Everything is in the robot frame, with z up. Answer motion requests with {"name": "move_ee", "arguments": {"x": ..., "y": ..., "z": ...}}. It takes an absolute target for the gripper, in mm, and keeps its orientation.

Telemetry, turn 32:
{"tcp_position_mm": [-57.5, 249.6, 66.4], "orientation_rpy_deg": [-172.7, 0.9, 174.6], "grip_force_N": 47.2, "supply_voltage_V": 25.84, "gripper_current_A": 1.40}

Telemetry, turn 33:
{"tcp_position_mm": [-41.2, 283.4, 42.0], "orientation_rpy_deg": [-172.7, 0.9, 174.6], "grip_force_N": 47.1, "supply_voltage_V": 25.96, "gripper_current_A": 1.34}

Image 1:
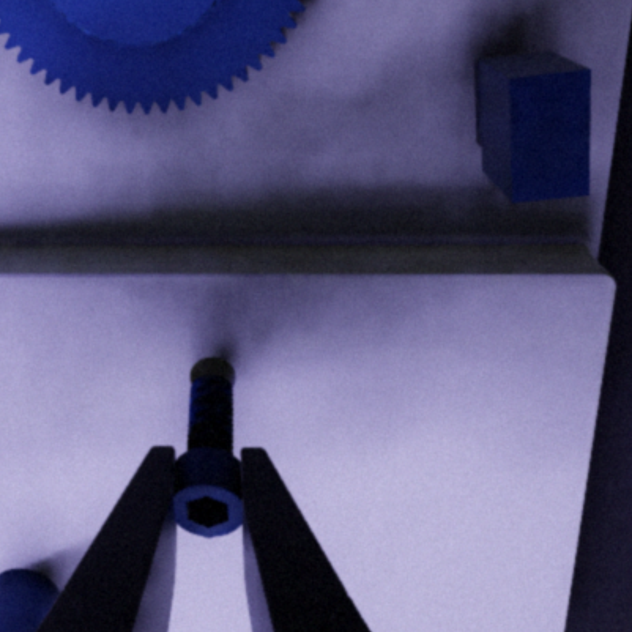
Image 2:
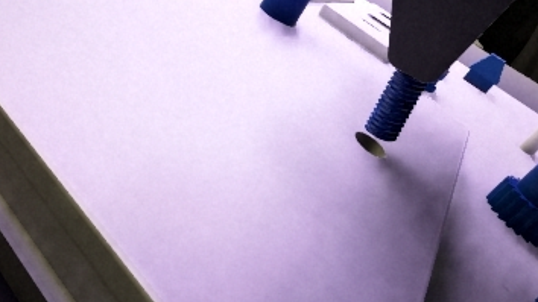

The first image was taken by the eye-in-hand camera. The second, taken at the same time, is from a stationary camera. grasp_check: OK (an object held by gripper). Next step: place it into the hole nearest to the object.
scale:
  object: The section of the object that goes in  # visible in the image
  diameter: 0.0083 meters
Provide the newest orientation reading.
[-172.7, 0.9, 174.6]
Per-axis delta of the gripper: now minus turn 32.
[16.3, 33.8, -24.4]
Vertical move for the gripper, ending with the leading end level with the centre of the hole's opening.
{"name": "move_ee", "arguments": {"x": -41.2, "y": 283.4, "z": 38.1}}
